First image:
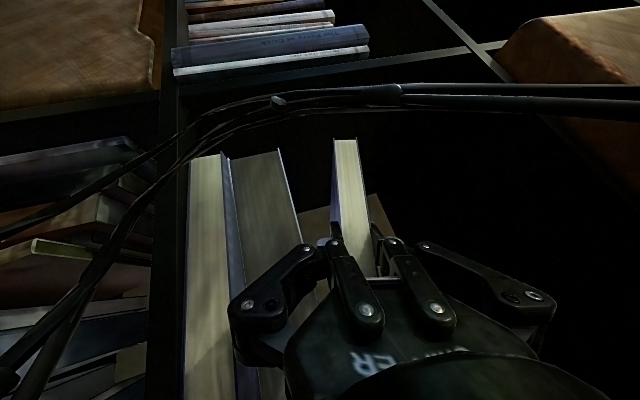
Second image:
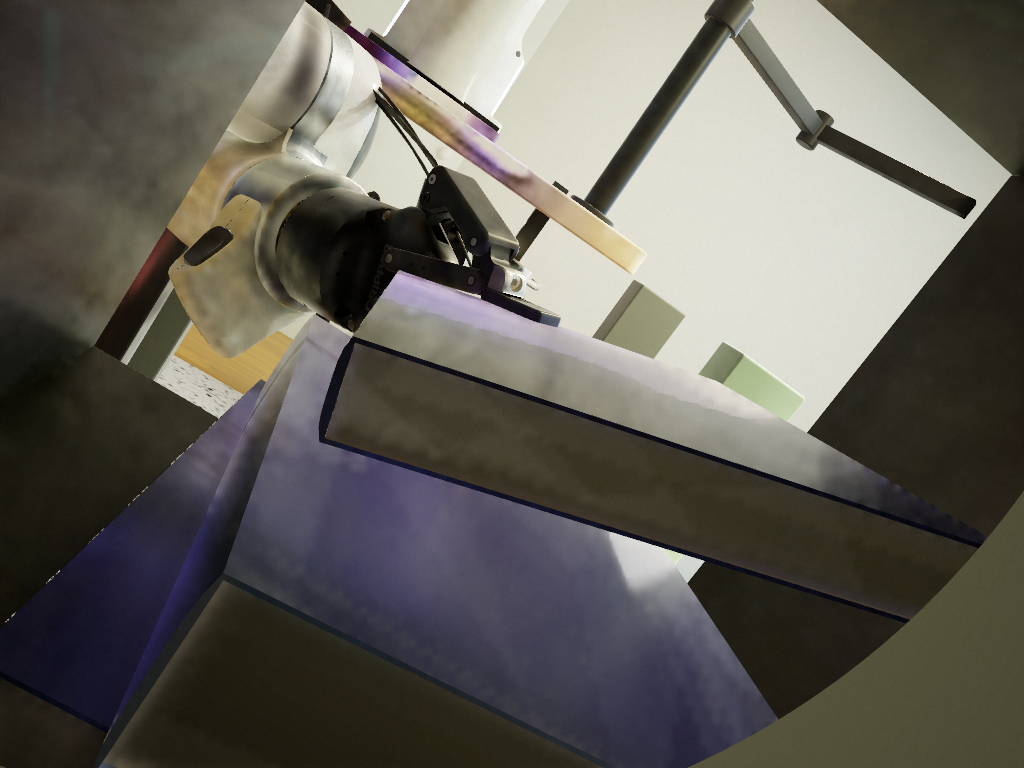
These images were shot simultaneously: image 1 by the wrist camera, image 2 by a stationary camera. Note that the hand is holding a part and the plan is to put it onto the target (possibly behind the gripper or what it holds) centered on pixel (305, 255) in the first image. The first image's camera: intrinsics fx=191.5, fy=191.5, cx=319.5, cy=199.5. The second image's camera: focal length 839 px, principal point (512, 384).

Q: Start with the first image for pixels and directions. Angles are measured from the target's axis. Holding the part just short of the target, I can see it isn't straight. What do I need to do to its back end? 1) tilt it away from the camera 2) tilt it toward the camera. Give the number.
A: 1
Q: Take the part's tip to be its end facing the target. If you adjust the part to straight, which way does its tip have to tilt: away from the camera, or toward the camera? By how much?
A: Toward the camera, 6 degrees
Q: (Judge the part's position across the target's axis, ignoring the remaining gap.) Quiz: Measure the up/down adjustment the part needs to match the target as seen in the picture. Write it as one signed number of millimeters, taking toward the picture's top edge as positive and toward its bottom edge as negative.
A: -1.1 mm
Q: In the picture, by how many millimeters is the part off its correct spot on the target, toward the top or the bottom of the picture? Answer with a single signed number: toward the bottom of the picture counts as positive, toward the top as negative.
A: -1.1 mm
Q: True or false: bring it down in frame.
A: True
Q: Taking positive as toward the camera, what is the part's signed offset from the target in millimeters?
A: +16.2 mm
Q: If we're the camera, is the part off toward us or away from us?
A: toward us
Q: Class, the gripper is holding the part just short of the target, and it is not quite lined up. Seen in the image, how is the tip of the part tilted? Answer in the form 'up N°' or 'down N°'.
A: up 14°
